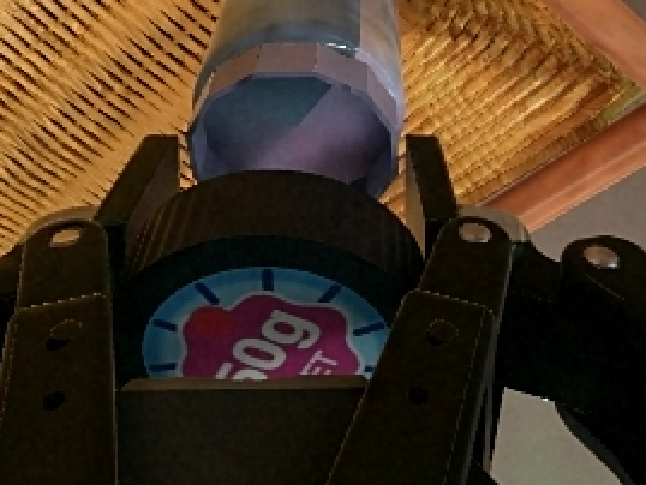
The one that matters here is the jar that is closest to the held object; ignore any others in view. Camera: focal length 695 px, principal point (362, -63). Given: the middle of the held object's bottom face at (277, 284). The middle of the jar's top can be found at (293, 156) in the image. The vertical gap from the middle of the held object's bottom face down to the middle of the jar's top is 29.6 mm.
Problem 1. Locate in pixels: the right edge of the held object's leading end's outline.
(424, 298)

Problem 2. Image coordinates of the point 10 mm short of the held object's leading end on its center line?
(271, 337)

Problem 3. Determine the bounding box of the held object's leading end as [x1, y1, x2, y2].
[126, 167, 426, 382]

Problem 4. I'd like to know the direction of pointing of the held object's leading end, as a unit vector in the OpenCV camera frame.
[-0.01, -0.40, 0.92]

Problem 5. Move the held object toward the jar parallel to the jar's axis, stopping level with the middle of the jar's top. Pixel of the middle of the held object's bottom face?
(294, 158)

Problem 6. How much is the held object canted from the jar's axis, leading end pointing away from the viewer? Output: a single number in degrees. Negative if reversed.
4

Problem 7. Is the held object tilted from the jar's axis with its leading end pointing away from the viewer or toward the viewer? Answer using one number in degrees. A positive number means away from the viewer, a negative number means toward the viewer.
4
